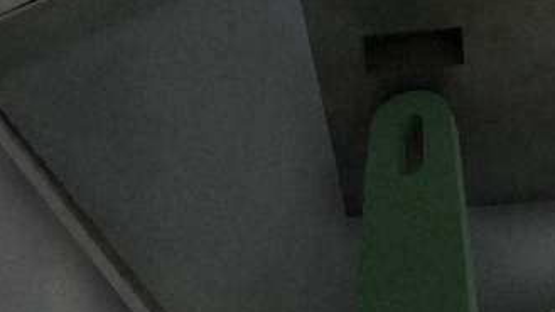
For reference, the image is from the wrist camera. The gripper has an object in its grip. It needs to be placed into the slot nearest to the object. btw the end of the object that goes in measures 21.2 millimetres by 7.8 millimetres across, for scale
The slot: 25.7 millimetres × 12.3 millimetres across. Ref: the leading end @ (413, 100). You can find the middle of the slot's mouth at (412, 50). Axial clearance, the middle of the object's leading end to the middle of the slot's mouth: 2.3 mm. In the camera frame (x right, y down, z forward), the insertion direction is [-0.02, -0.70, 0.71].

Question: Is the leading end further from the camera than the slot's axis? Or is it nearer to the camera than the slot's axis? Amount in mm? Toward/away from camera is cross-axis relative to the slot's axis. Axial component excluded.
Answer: 14.7 mm further
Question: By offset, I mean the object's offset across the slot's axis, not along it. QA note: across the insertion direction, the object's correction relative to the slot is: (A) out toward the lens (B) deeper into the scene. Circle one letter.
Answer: A
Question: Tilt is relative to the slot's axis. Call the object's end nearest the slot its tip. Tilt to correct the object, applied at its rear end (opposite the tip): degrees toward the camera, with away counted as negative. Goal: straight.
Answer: 5.0°
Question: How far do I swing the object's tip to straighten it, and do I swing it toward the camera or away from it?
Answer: 5.0°, away from the camera
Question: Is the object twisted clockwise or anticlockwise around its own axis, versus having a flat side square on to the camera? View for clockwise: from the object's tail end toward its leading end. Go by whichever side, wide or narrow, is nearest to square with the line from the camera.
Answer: anticlockwise
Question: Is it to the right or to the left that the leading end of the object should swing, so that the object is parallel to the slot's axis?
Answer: left
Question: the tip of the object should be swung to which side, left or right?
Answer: left
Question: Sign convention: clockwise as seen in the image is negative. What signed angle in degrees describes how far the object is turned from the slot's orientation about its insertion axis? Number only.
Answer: 10.8
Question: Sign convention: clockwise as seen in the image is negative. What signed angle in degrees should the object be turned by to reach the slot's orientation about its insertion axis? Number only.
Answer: -10.8
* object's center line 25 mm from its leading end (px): (414, 175)
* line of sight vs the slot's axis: 37.8 degrees
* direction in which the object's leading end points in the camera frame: [0.00, -0.76, 0.65]
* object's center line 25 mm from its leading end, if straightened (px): (417, 169)
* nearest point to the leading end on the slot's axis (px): (412, 56)
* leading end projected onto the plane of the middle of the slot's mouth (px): (413, 95)
